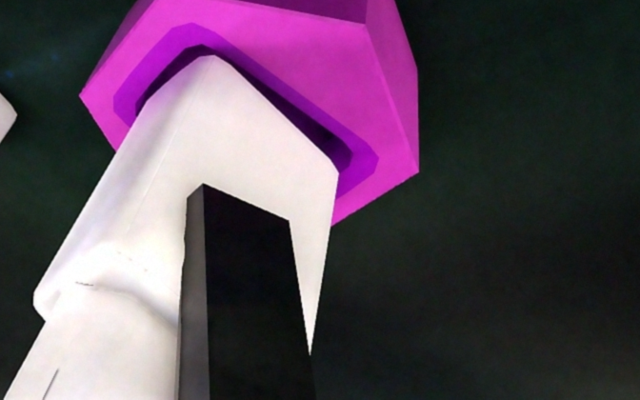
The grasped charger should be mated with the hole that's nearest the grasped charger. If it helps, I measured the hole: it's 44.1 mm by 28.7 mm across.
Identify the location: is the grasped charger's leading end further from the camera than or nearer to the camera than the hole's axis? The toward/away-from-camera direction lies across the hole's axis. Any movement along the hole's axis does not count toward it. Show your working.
Leading end at [240, 138], hole at [240, 133]
Gap along the axis ≈ 3.6 mm
Pushed straight in, it lands at [243, 127]
Its miss has a component of 6.8 px nearer to the camera
Scale that way ≈ 3.41 px/mm
Offset = 6.8 / 3.41 = 2.0 mm
Answer: nearer
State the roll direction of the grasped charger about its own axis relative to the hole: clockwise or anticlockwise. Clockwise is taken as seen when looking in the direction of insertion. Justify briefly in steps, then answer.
Across its leading end, its midline runs from [172, 75] to [305, 198]
Matched to the hole, that would run from [166, 81] to [312, 194]
So it's rolled about 6° clockwise
Answer: clockwise
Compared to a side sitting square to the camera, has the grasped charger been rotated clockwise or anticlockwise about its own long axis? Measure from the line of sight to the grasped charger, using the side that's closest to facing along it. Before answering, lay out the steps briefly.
Across its leading end, its midline runs from [172, 75] to [305, 198]
Square to the camera, that would run from [153, 106] to [331, 171]
So it's rolled about 29° clockwise
Answer: clockwise
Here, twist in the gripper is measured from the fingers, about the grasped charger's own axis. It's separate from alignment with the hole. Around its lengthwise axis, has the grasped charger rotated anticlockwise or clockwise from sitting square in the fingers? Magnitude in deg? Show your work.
Across its leading end, its midline runs from [172, 75] to [305, 198]
Square in the fingers, that would run from [165, 82] to [314, 193]
So it's rolled about 8° clockwise
Answer: clockwise, 8°
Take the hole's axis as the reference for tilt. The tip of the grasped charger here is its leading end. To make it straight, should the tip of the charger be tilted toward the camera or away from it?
The tip should be tilted 4° toward the camera.
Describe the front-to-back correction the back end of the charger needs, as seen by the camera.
Leaning away from the camera
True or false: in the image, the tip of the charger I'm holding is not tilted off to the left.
True
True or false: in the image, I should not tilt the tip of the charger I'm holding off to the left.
False
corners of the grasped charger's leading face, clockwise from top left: [137, 105], [211, 42], [349, 173], [265, 221]
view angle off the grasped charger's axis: 39°
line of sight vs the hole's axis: 43°
